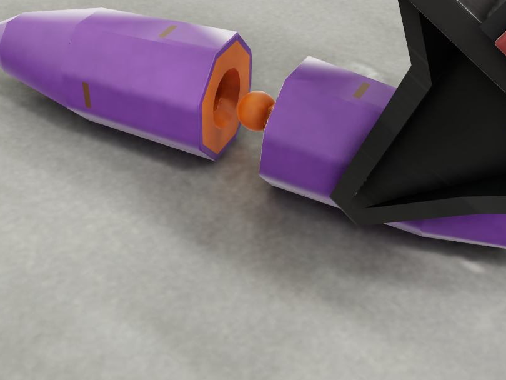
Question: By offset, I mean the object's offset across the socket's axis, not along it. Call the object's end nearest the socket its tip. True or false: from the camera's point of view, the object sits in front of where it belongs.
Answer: True
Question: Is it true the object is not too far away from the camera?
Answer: Yes
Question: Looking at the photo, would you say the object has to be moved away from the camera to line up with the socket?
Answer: Yes
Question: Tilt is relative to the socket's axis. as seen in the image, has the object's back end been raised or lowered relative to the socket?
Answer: it's been lowered.
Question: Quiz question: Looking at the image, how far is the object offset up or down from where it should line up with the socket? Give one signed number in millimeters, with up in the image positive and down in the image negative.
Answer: -0.9 mm
